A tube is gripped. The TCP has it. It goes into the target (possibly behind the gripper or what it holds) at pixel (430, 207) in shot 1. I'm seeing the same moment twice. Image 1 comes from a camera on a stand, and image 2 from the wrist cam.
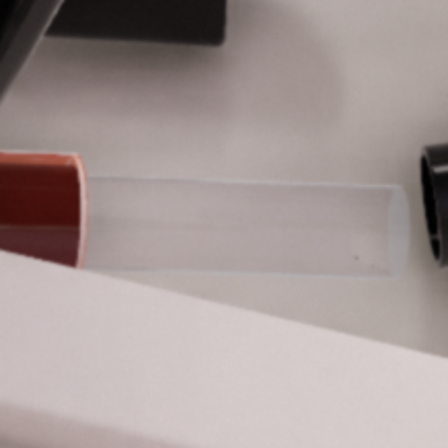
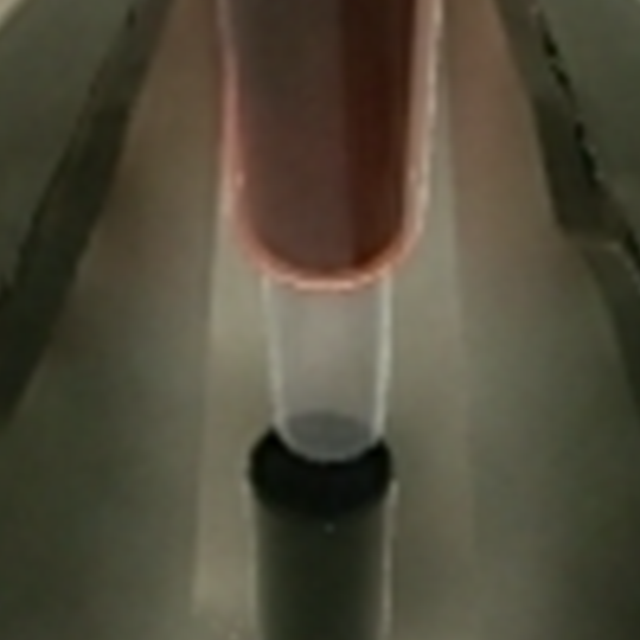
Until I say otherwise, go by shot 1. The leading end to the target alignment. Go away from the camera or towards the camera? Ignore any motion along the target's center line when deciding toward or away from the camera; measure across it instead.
Towards

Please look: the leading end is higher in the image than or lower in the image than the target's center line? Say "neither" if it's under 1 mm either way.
Lower

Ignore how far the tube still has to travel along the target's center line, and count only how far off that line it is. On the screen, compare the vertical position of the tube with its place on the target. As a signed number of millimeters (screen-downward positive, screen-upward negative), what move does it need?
-2 mm

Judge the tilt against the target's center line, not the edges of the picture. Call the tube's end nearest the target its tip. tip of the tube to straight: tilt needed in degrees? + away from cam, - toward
-9°

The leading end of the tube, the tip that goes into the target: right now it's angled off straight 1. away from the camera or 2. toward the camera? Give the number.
1

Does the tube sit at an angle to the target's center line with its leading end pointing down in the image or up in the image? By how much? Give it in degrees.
Down, 9 deg

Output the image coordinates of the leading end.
(397, 232)

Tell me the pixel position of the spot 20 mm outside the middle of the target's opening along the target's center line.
(249, 231)

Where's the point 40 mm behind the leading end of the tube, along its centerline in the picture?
(37, 221)

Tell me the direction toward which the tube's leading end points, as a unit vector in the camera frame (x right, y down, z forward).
[0.97, 0.04, 0.25]

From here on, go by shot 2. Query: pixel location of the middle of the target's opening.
(320, 466)

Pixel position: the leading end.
(329, 411)

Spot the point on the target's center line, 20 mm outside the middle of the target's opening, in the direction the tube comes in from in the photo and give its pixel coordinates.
(320, 326)

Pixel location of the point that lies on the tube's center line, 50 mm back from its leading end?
(325, 100)

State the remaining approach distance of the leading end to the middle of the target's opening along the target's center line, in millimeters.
4 mm

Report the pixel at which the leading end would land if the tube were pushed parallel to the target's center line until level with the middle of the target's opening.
(329, 435)

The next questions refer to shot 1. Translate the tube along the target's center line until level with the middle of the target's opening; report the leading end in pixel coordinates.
(430, 228)

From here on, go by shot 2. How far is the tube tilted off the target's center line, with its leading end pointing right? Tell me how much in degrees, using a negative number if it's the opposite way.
1

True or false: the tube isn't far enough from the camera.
False

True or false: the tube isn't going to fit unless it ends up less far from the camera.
True
